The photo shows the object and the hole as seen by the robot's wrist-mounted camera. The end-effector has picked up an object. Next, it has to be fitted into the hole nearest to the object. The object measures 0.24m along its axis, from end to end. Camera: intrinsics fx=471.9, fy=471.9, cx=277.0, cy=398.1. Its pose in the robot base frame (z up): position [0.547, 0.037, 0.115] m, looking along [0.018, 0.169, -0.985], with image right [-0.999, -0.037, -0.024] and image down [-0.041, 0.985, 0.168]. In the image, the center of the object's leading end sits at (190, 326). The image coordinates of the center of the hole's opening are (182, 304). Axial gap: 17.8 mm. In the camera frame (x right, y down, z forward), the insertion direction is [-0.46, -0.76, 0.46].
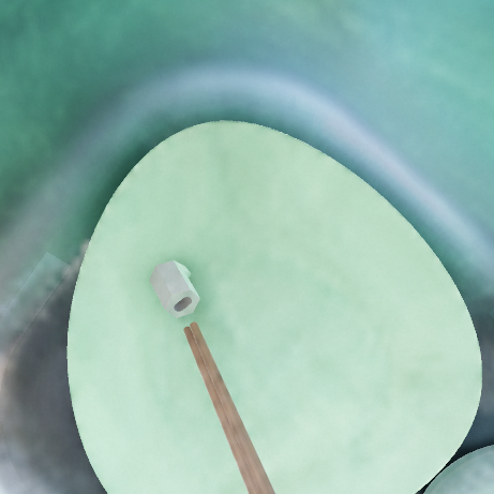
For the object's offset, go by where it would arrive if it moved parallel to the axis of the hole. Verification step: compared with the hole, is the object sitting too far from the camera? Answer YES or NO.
NO
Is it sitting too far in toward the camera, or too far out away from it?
Too far in toward the camera
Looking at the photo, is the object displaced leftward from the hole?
Yes
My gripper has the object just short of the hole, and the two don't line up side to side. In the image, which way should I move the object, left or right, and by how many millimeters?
Right, 2.1 mm
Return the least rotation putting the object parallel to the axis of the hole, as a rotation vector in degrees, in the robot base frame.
[1, -3, 4]
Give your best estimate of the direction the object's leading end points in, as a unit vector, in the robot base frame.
[0.43, -0.68, -0.59]
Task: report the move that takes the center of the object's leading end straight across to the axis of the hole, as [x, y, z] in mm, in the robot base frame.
[-2.4, 1.0, -3.3]
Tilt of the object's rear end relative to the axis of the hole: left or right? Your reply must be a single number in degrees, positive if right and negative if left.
-4
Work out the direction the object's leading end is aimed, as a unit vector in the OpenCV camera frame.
[-0.39, -0.79, 0.47]
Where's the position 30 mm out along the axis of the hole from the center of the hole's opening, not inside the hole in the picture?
(206, 346)
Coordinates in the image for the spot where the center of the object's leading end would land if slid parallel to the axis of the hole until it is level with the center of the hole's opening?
(176, 301)
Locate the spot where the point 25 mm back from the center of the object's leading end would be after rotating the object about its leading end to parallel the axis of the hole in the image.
(211, 364)
